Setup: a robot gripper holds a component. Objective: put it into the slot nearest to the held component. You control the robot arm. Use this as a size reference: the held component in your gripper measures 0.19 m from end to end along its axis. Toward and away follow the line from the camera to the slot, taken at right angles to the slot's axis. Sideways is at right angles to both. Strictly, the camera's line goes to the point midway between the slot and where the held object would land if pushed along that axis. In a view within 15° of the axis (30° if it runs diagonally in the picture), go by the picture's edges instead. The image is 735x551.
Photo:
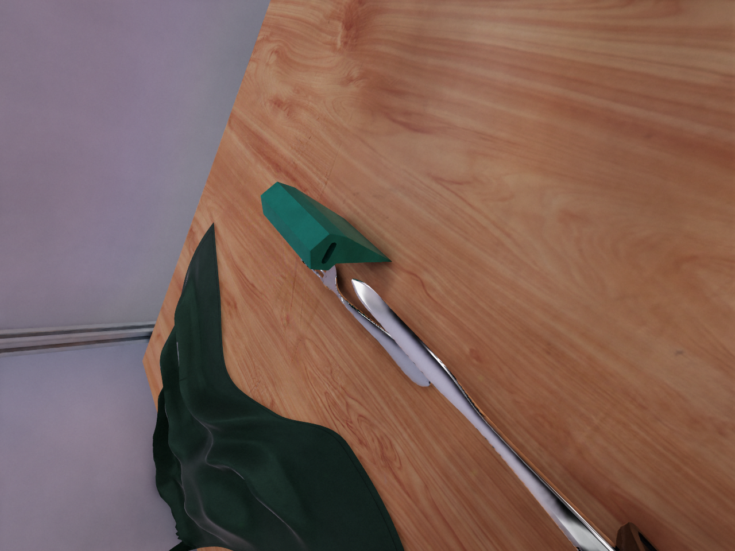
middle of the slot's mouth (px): (328, 253)

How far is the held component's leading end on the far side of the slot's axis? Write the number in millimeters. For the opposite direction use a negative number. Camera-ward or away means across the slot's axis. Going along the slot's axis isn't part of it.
15.0

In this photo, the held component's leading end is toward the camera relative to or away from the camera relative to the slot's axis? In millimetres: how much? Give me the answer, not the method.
away, 15.0 mm
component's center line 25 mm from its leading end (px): (378, 308)
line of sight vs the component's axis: 57.9 degrees
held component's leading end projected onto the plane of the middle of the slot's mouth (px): (338, 265)
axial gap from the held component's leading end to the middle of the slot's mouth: 14.3 mm
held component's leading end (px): (352, 279)
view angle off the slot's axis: 50.8 degrees
